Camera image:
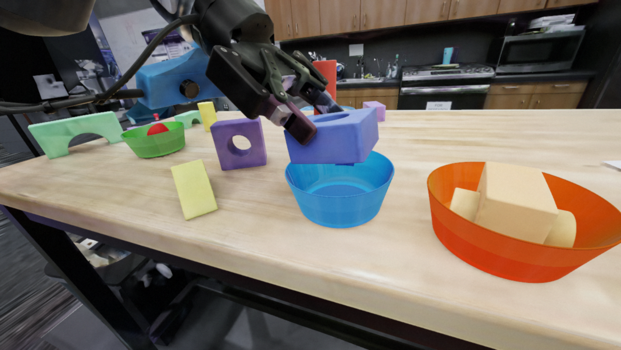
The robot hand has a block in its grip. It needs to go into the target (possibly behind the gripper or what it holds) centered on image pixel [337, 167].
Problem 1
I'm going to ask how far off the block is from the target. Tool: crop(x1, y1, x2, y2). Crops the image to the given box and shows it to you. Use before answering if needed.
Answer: crop(240, 80, 440, 280)
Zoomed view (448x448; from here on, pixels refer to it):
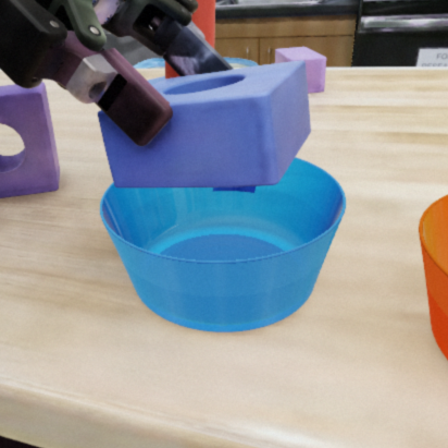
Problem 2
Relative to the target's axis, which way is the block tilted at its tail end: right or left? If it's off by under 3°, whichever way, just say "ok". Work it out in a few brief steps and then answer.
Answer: Lower end at (218, 160)
30 mm back along its center line: (208, 99)
If it were straight, that would be at (216, 99)
The difference has a component of 8.0 px left
At about 2.16 px/mm, that's 8.0 / 2.16 = 3.7 mm
Its tail end leans asin(3.7 / 30) = 7° that way, so its lower end points right
Answer: left
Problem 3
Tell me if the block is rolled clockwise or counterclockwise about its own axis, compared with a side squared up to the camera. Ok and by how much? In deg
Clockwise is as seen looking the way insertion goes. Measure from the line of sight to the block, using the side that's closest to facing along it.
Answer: clockwise, 22°
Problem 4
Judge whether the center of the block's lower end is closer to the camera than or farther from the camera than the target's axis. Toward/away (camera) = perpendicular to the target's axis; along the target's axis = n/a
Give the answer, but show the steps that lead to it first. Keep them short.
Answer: Lower end at (218, 160), target at (218, 194)
Gap along the axis ≈ 16.3 mm
Pushed straight in, it lands at (218, 190)
Its miss has a component of 4.8 px farther from the camera
Scale that way ≈ 0.88 px/mm
Offset = 4.8 / 0.88 = 5.5 mm
Answer: farther
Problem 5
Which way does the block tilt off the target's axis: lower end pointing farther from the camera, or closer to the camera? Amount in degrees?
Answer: closer, 5°
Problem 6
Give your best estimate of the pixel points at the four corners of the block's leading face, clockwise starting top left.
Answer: (113, 191), (178, 141), (312, 131), (277, 188)
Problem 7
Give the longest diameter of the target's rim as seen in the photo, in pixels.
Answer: 239 px
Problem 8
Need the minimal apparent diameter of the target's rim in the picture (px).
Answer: 108 px
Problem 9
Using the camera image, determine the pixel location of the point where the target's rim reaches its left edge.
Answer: (104, 198)
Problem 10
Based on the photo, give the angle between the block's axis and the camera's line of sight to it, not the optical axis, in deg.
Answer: 73°
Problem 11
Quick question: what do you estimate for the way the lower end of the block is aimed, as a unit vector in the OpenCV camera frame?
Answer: [0.19, 0.91, 0.37]
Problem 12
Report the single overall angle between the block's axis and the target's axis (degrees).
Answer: 9°
